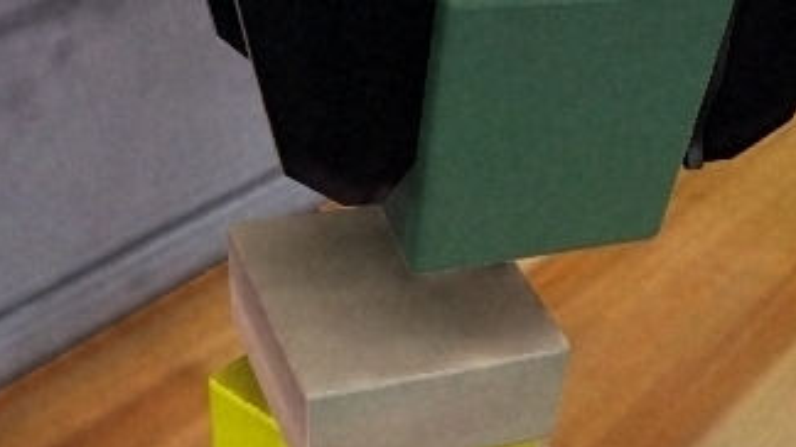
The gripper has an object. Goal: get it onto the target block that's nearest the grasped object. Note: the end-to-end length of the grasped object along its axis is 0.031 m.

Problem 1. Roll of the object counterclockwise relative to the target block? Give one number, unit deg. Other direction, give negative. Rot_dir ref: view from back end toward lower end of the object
-1
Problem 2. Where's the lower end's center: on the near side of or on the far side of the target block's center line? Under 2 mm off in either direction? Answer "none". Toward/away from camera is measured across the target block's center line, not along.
far side
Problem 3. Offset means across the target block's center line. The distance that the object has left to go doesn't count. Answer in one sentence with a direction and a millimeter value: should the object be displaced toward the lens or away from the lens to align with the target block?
It should be displaced 4 mm toward the lens.
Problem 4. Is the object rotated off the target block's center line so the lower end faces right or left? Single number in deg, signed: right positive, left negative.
-2
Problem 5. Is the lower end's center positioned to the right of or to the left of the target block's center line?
right
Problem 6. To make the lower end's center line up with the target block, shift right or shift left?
left
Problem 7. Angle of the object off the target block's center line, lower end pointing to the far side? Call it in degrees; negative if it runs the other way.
7
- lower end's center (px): [487, 161]
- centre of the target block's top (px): [397, 281]
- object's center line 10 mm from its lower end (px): [501, 83]
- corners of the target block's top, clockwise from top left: [223, 219], [471, 189], [575, 346], [303, 397]
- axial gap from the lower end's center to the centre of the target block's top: 14 mm
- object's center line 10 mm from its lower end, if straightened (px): [497, 75]
